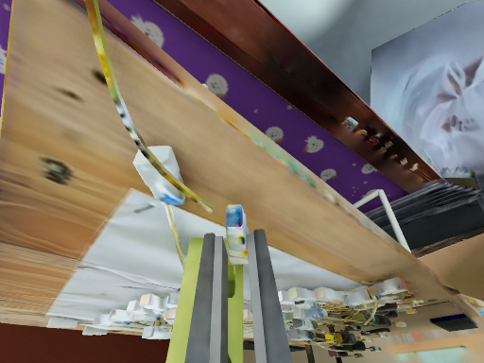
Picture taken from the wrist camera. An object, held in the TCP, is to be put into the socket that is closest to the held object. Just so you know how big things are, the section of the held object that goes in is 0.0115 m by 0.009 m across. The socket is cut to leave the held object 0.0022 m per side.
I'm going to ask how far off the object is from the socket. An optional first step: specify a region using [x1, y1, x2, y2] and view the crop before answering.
[130, 140, 290, 300]
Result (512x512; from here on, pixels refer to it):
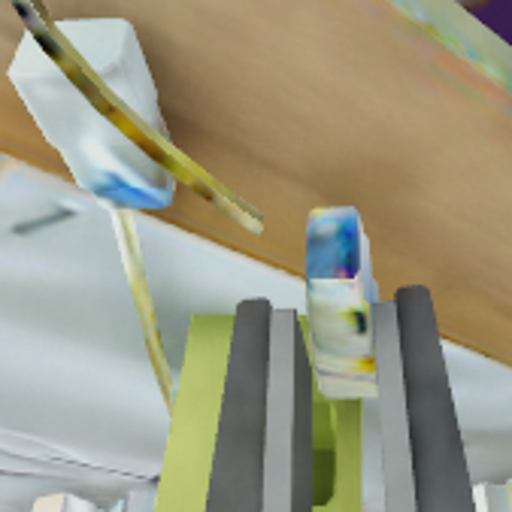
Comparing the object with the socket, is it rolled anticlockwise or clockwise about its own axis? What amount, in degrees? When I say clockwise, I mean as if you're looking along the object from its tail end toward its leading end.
Anticlockwise, 1 deg
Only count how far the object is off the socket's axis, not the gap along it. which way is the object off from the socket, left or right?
right
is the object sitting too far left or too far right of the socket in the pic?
too far right
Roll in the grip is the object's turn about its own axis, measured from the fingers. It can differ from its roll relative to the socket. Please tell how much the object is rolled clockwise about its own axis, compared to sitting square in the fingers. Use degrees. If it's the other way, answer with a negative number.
3
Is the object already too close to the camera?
No
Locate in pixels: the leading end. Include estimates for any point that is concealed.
[352, 360]
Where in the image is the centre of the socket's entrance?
[293, 450]
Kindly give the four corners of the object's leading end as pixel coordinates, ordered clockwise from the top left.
[322, 325], [381, 323], [384, 399], [319, 400]
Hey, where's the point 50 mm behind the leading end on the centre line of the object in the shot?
[313, 122]
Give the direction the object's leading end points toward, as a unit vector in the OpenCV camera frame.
[0.07, 0.68, 0.73]
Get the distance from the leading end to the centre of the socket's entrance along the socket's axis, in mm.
19.5 mm
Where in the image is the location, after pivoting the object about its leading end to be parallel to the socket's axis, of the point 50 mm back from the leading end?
[344, 117]
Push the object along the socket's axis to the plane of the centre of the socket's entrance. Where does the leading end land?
[353, 413]
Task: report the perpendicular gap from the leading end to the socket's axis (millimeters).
11.2 mm
